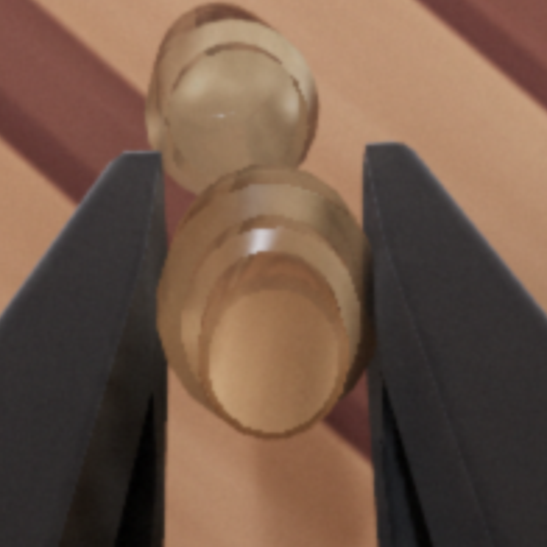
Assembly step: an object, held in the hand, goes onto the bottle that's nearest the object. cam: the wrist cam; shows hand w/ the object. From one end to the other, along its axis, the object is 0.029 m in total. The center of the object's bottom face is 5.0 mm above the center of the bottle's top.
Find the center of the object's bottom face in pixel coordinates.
x=268, y=270

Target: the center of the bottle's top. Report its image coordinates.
x=237, y=123

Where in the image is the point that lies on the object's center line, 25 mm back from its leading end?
x=271, y=344

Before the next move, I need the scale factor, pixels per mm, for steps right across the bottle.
13.6

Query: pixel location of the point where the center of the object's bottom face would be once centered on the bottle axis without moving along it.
x=239, y=130

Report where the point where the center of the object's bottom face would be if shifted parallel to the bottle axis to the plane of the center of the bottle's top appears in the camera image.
x=265, y=257

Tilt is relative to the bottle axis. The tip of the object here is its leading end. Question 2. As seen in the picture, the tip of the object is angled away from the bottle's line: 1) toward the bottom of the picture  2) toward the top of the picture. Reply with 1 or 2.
1

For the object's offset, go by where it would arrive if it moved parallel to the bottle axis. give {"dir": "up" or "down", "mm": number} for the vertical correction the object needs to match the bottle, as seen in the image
{"dir": "up", "mm": 9.3}

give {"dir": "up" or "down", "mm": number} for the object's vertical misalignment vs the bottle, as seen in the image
{"dir": "down", "mm": 9.3}

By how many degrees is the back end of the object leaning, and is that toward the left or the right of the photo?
2°, toward the left.

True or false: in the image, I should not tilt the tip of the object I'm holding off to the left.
False
